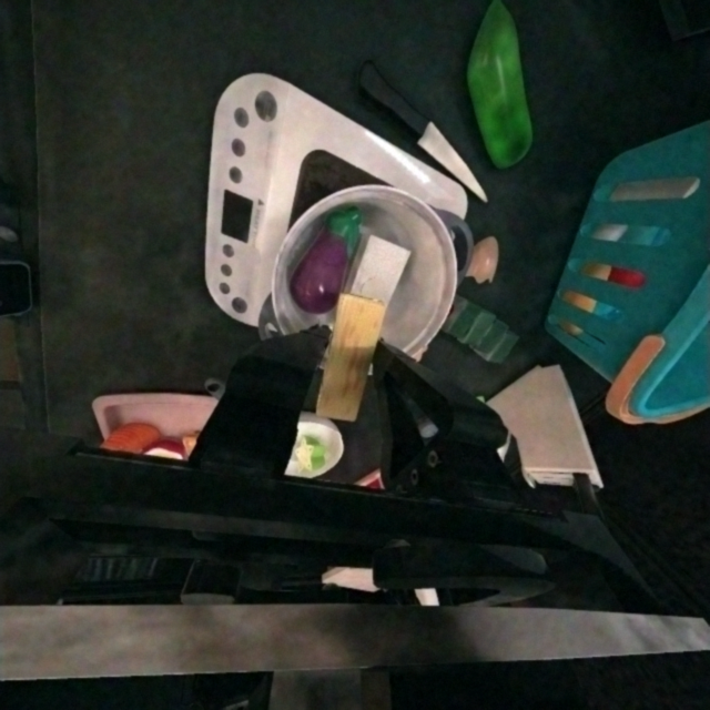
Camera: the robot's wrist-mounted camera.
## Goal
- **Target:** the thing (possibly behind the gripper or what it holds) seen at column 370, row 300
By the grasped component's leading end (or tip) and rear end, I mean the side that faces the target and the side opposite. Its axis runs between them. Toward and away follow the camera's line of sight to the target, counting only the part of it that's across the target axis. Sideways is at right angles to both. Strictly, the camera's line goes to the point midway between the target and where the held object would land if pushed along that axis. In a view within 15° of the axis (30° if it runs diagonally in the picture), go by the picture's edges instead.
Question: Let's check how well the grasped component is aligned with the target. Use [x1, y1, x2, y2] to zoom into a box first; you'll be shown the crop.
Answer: [110, 90, 550, 530]
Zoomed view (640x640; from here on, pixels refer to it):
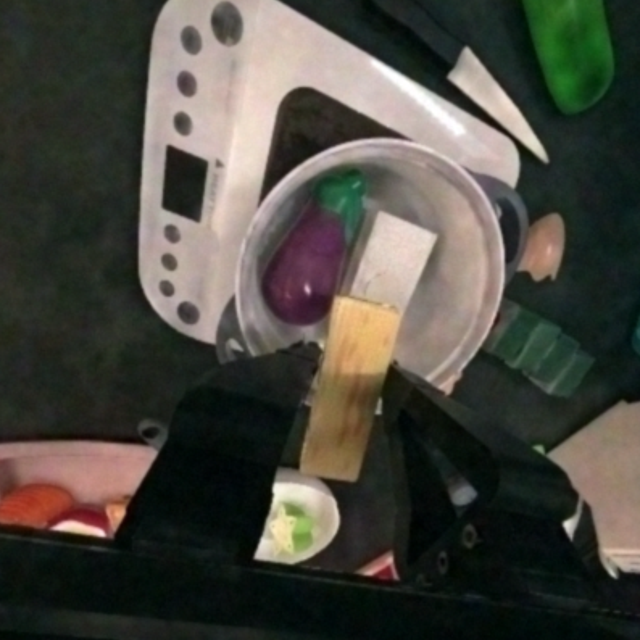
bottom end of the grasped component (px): [345, 389]
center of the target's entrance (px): [378, 305]
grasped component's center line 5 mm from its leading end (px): [346, 394]
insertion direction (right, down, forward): [-0.19, -0.52, 0.83]
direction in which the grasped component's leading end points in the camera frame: [-0.12, -0.32, 0.94]
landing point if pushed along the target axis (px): [339, 368]
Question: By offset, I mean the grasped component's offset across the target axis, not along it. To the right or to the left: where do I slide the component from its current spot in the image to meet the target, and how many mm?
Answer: To the right, 27.8 mm
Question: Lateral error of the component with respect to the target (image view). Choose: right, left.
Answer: Left
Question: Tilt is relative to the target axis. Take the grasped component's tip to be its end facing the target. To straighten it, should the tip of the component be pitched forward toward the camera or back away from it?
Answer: The tip should be pitched forward toward the camera.
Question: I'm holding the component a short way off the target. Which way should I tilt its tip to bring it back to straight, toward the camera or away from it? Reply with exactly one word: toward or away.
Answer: toward
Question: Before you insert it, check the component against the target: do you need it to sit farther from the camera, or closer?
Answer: Closer
